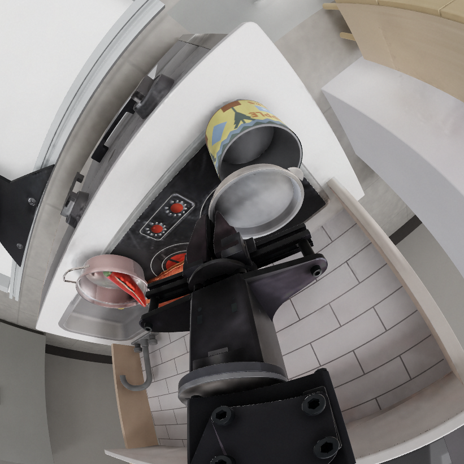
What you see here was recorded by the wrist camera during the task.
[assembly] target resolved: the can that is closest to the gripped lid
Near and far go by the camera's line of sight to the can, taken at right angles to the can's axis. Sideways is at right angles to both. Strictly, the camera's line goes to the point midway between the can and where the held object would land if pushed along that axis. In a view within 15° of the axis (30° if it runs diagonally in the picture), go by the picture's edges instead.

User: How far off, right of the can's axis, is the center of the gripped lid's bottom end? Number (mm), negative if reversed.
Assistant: -16.3

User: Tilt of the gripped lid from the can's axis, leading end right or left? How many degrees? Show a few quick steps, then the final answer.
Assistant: Leading end at [254, 198]
10 mm back along its center line: [258, 209]
If it were straight, that would be at [259, 208]
The difference has a component of 0.9 px left
At about 1.54 px/mm, that's 0.9 / 1.54 = 0.6 mm
Its rear end leans asin(0.6 / 10) = 3° that way, so its leading end points right
Answer: Right, 3 deg

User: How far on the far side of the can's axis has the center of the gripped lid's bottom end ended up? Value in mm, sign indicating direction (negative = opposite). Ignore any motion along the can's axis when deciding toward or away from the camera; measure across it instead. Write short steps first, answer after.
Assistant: Leading end at [254, 198], can at [262, 165]
Gap along the axis ≈ 16.2 mm
Pushed straight in, it lands at [247, 184]
Its miss has a component of 9.1 px farther from the camera
Scale that way ≈ 1.07 px/mm
Offset = 9.1 / 1.07 = 8.5 mm
Answer: 8.5

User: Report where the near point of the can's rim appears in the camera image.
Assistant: [245, 132]

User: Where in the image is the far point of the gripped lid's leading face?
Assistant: [268, 220]

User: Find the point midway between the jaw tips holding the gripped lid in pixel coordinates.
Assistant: [218, 225]

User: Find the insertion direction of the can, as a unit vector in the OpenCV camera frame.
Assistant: [-0.27, -0.70, 0.66]

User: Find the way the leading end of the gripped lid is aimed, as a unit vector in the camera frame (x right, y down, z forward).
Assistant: [-0.23, -0.74, 0.63]

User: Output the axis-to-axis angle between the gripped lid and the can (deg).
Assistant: 4 deg
